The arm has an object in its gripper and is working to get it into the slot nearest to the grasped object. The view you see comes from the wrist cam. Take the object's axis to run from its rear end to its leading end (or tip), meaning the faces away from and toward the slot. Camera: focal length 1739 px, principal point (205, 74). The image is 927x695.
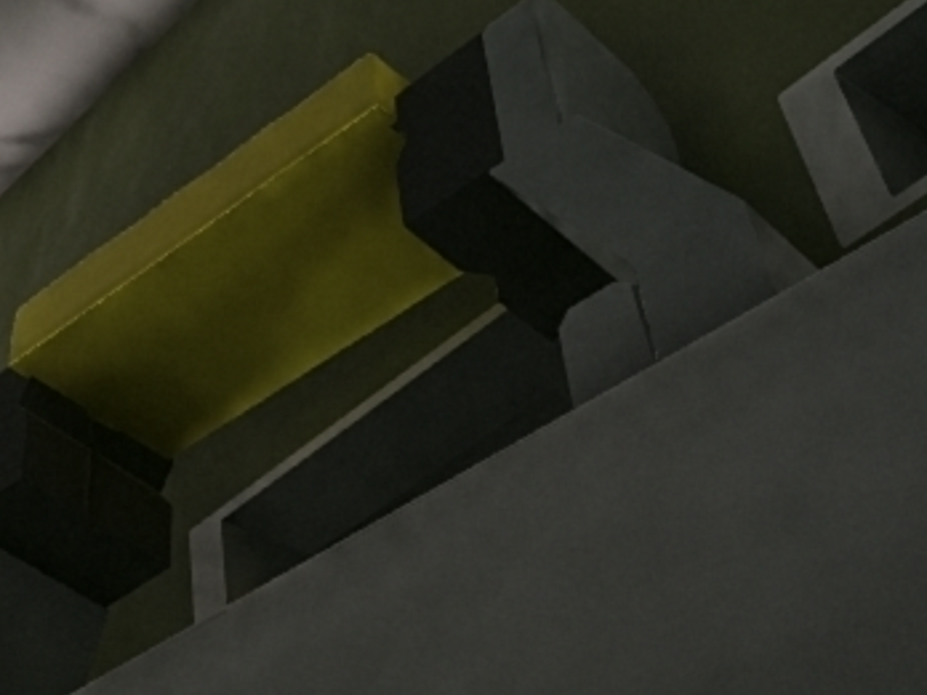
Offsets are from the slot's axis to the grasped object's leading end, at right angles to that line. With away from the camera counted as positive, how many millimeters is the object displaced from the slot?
8.5 mm

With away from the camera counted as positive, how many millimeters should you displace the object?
-8.5 mm

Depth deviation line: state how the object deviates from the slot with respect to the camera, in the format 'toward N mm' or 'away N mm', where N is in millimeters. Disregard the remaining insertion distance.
away 8.5 mm

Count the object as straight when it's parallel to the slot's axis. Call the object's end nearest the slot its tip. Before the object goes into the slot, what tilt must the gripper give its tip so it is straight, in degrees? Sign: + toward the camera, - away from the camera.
+2°

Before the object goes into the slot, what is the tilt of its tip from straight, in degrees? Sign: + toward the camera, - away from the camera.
-2°

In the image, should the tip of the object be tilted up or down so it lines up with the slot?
up

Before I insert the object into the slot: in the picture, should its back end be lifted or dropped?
Dropped

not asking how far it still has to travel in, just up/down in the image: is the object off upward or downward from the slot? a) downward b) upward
b

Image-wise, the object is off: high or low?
High
